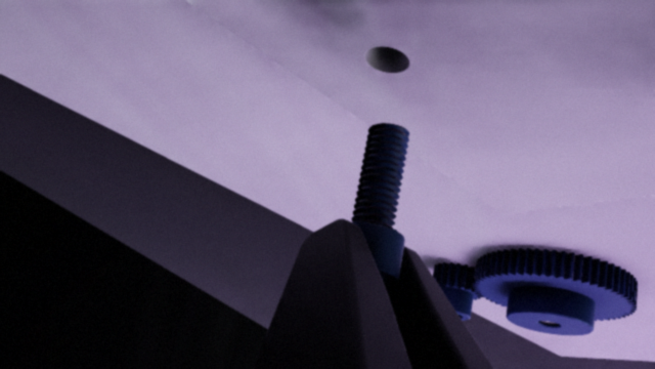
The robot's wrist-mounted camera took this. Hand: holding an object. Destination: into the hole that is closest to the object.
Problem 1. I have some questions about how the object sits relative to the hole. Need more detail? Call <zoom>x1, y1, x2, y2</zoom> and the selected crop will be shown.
<zoom>250, 0, 550, 300</zoom>
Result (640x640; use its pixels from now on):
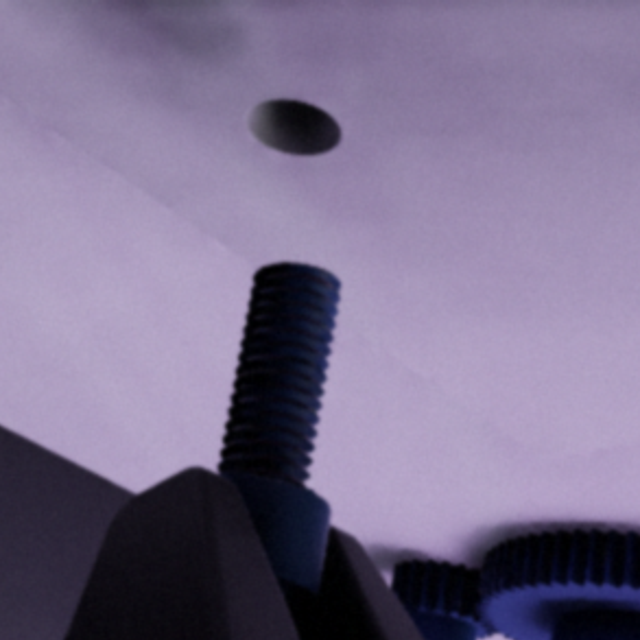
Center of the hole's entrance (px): (292, 129)
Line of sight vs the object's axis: 67°
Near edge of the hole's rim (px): (297, 102)
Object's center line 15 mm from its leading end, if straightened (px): (265, 435)
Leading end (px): (297, 280)

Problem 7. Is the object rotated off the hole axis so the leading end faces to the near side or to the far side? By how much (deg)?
4° to the near side

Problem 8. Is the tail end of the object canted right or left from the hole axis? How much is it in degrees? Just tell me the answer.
2° right

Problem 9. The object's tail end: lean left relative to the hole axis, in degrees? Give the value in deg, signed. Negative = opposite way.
-2
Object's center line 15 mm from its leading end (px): (269, 439)
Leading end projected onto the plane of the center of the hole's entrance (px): (328, 134)
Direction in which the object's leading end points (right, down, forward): [0.19, -0.93, 0.31]
